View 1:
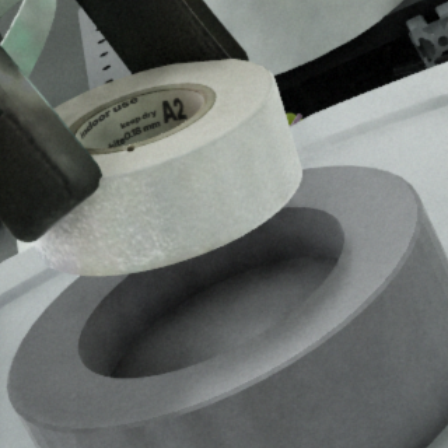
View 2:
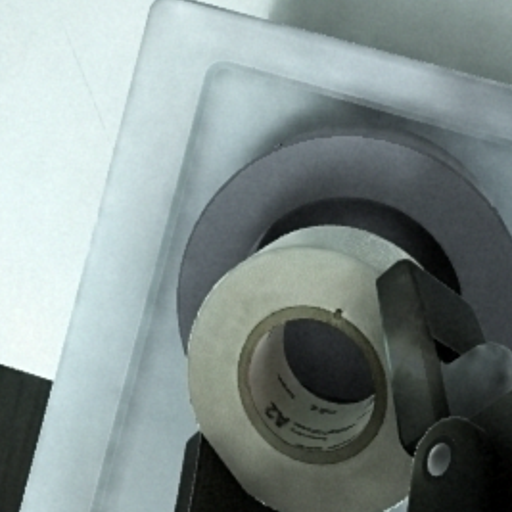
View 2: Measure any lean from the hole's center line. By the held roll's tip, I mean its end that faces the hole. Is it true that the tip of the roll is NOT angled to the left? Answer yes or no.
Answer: yes
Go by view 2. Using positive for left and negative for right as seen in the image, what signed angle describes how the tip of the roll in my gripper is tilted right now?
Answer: -8°
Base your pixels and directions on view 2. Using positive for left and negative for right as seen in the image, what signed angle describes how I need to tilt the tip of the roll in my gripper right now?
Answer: 8°
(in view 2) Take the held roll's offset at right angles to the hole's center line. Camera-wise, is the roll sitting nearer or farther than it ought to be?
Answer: farther
